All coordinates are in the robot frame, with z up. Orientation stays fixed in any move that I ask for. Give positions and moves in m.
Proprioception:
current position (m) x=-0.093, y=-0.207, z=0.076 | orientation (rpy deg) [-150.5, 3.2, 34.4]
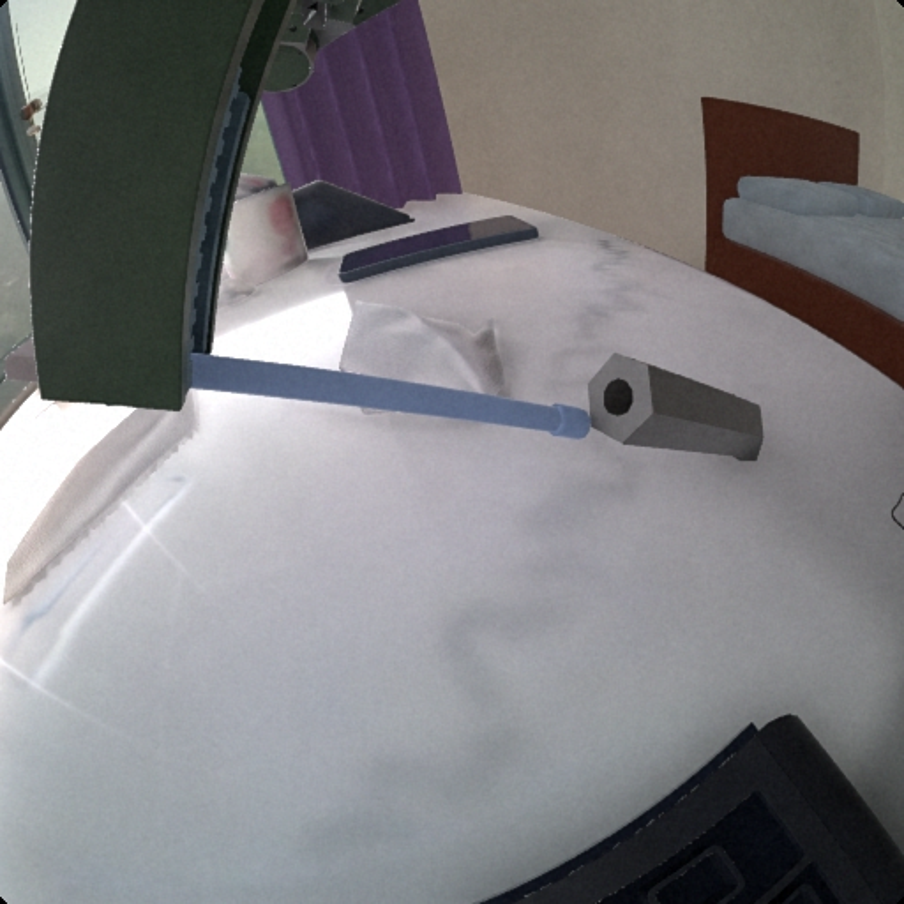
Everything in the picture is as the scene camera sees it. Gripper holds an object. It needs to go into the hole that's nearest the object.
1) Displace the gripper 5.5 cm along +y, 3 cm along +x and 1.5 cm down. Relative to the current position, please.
x=0.030, y=0.055, z=-0.015
